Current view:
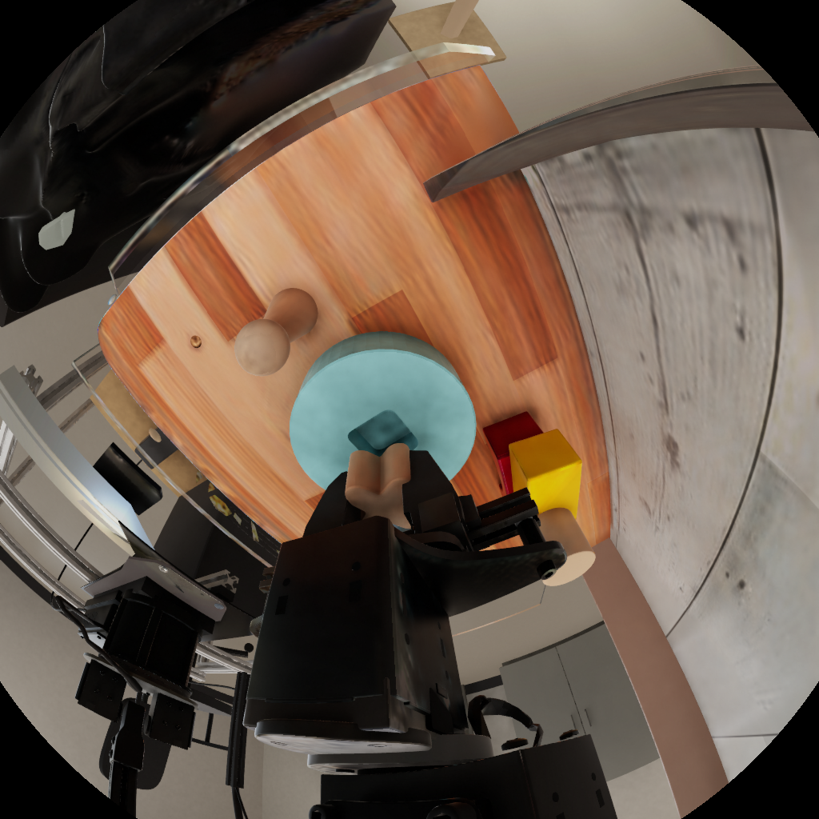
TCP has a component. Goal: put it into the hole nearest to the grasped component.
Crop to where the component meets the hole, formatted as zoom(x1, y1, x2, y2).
zoom(320, 380, 480, 540)
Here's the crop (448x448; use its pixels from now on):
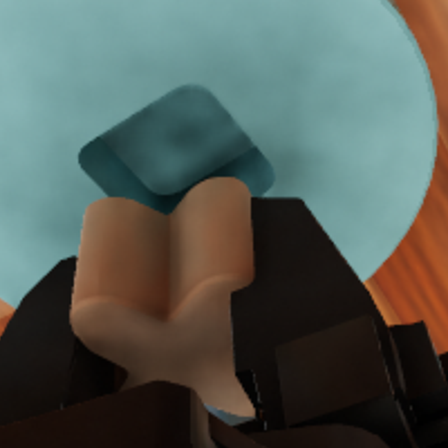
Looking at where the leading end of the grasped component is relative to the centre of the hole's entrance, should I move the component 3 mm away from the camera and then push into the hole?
No. That move goes the wrong way. Swing the component's tail end 5° away from the camera, pivoting on its leading end. Twist it 23° counterclockwise, as seen from its tail end. Move the component 3 mm toward the camera. Then slide it straight in.
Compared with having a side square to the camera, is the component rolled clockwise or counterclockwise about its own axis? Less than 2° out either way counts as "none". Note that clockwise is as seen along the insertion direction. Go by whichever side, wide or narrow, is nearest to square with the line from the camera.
counterclockwise
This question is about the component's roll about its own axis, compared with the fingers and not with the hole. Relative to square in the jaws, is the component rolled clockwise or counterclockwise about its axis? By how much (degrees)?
10° clockwise
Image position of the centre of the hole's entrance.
(178, 168)
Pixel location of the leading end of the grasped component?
(180, 256)
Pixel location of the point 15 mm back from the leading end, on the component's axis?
(181, 317)
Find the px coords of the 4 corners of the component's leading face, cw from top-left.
(77, 202), (245, 169), (277, 304), (123, 333)
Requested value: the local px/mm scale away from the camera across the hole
4.8
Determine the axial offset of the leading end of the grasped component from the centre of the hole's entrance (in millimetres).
20
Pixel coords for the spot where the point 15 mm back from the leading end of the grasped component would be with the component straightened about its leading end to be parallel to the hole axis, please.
(185, 323)
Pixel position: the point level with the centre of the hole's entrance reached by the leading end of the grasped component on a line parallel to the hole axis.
(176, 182)
